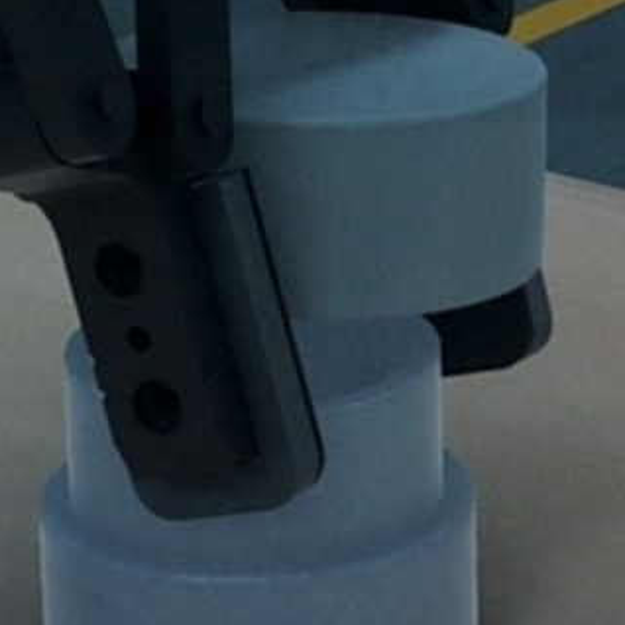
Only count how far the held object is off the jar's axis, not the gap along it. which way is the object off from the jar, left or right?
right
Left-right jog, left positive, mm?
7.8 mm
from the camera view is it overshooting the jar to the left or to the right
to the right
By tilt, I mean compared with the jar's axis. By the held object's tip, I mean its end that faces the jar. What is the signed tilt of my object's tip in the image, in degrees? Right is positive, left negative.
-2°
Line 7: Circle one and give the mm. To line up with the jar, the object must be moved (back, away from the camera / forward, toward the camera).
Forward, toward the camera, 7.1 mm
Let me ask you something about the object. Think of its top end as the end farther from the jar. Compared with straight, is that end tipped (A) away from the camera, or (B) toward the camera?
A
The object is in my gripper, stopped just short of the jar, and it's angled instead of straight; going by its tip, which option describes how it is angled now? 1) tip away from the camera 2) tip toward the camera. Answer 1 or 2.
2
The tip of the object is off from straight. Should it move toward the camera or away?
away
